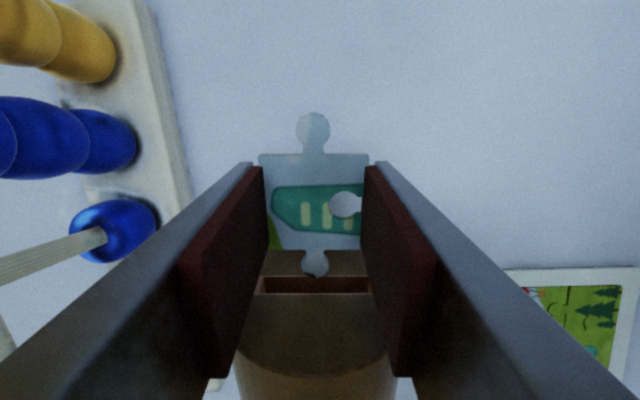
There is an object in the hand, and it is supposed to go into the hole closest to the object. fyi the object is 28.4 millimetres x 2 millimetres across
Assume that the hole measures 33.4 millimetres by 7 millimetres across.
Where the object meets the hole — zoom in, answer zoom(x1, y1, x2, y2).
zoom(130, 10, 450, 330)
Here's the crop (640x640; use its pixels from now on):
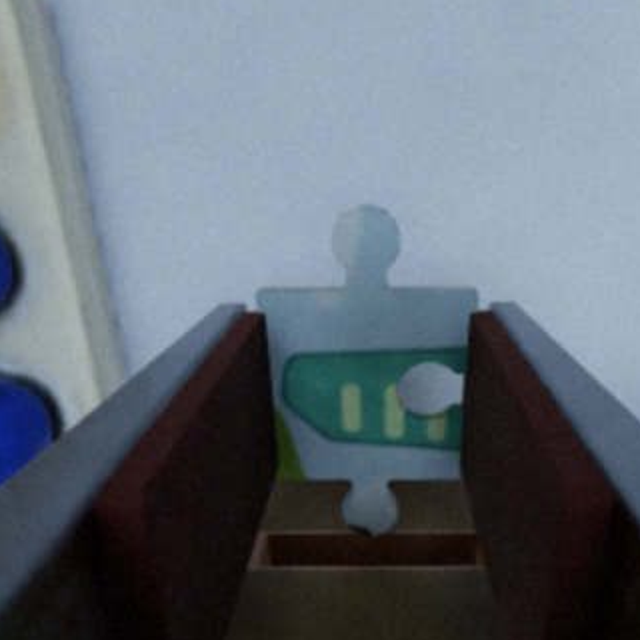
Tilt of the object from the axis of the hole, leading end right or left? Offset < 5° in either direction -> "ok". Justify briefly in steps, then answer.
Leading end at (370, 531)
30 mm back along its center line: (367, 352)
If it were straight, that would be at (365, 355)
The difference has a component of 2.6 px right
At about 7.48 px/mm, that's 2.6 / 7.48 = 0.3 mm
Its rear end leans asin(0.3 / 30) = 1° that way, so its leading end points left
=> ok
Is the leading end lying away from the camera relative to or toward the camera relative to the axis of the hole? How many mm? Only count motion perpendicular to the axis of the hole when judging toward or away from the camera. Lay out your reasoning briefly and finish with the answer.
Leading end at (370, 531), hole at (371, 549)
Gap along the axis ≈ 0.6 mm
Pushed straight in, it lands at (370, 534)
Its miss has a component of 14.8 px away from the camera
Scale that way ≈ 4.53 px/mm
Offset = 14.8 / 4.53 = 3.3 mm
=> 3.3 mm away
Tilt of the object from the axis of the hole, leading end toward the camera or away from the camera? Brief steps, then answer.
If it were straight, the object would be seen about 49° from end-on
It's seen about 51° from end-on
Its rear end leans 51 - 49 = 2° away from the camera, so its leading end points toward the camera
=> Toward
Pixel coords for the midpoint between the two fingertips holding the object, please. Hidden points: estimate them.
(368, 389)
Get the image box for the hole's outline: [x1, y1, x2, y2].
[257, 533, 486, 566]
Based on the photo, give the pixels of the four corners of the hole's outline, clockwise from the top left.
(266, 534), (478, 533), (486, 565), (257, 566)
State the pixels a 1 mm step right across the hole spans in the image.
6.6
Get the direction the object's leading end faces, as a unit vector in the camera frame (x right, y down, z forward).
[0.00, 0.92, 0.40]
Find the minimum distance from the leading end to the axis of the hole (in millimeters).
3.3
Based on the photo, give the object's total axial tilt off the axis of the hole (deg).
2
